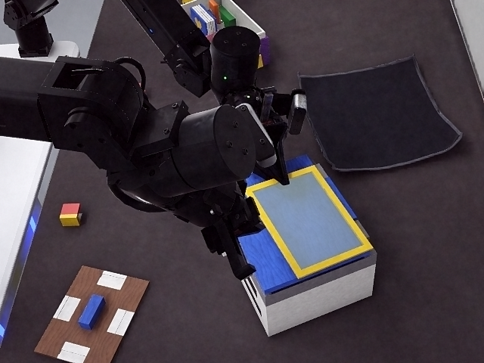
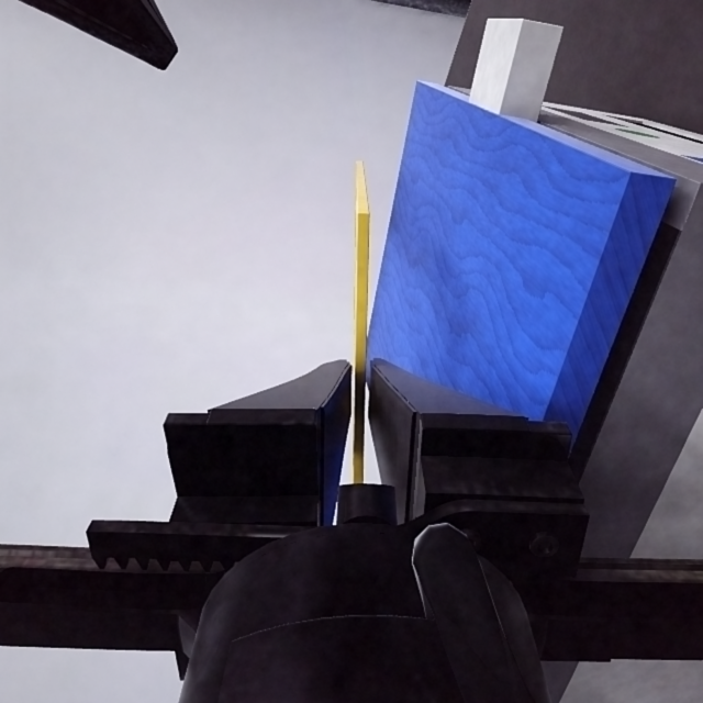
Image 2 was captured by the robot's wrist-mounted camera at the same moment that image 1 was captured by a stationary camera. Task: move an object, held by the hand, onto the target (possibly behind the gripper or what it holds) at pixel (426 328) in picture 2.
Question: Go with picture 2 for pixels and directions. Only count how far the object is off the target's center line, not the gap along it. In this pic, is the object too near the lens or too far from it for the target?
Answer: Too far
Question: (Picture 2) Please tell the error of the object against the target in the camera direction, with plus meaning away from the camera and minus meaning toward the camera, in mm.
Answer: +29 mm
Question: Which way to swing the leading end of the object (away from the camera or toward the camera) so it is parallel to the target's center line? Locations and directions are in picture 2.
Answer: Away
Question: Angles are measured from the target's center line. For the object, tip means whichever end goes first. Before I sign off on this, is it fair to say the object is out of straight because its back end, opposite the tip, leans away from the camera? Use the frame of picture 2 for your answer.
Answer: Yes
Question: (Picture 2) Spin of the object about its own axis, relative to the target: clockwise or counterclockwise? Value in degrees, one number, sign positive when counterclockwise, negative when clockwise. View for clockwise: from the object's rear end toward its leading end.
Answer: 5
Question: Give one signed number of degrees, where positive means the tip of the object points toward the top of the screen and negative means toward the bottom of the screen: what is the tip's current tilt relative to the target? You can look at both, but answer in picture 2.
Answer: 5
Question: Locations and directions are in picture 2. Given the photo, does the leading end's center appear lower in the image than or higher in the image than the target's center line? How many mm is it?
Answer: 2 mm higher
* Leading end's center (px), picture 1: (306, 219)
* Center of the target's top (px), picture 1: (290, 215)
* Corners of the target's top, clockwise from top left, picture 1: (211, 186), (312, 151), (377, 246), (264, 290)
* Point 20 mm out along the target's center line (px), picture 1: (289, 205)
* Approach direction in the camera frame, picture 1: [0.08, 0.67, 0.74]
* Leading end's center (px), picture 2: (362, 316)
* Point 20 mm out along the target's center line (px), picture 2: (371, 323)
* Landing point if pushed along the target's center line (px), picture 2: (405, 321)
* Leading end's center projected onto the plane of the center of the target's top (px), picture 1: (306, 227)
